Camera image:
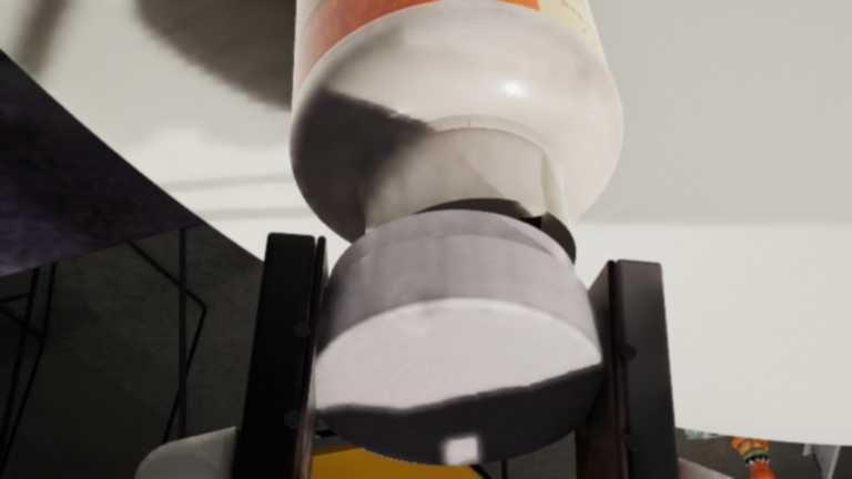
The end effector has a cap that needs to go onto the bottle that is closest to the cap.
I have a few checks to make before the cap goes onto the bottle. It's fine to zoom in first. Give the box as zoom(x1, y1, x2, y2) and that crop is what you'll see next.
zoom(270, 59, 690, 479)
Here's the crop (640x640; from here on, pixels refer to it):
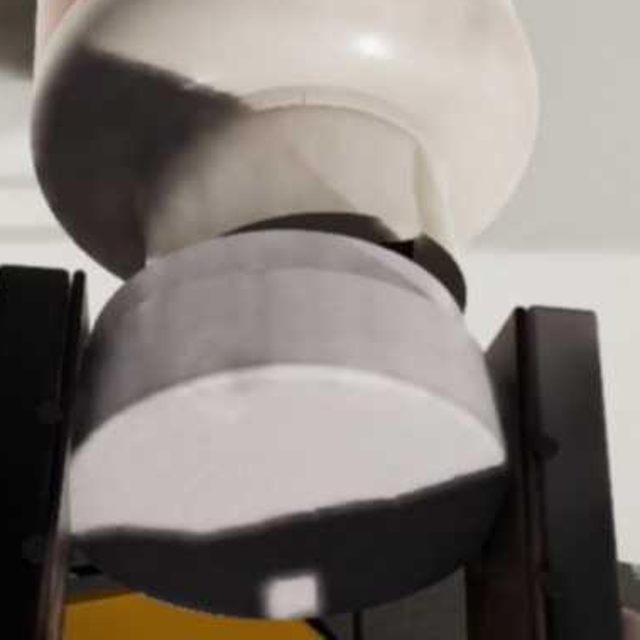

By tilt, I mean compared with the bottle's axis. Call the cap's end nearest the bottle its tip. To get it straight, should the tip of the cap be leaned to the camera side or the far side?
Lean it 4° to the camera side.

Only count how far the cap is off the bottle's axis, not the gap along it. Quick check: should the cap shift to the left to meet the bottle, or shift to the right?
It should shift to the right.

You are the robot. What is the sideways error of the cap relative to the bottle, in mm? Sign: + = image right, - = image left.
-3.4 mm

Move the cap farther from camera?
Yes

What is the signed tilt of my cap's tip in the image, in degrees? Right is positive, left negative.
3°

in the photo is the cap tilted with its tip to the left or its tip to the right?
right
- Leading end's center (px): [278, 364]
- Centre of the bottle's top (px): [307, 318]
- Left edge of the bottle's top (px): [148, 336]
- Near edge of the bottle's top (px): [297, 212]
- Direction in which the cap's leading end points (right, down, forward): [-0.01, -0.73, 0.68]
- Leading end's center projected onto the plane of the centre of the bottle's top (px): [272, 308]
